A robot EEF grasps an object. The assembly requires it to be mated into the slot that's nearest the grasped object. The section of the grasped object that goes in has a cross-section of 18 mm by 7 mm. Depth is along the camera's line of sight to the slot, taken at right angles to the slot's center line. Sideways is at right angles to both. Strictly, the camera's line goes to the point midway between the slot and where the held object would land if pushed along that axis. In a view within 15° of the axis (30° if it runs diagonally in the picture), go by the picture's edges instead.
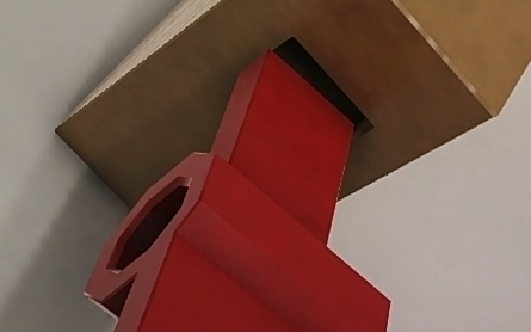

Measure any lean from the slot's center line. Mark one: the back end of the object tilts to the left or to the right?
right
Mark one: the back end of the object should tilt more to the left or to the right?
left
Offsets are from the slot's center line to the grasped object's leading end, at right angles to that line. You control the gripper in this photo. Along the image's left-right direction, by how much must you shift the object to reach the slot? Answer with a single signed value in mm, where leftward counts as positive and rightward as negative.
-1.9 mm
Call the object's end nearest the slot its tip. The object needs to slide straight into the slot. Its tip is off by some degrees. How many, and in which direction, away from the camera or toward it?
14 degrees, away from the camera.
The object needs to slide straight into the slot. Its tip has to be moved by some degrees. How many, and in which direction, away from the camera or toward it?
14 degrees, toward the camera.
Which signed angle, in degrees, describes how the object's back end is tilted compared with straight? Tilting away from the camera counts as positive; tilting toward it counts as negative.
-14°
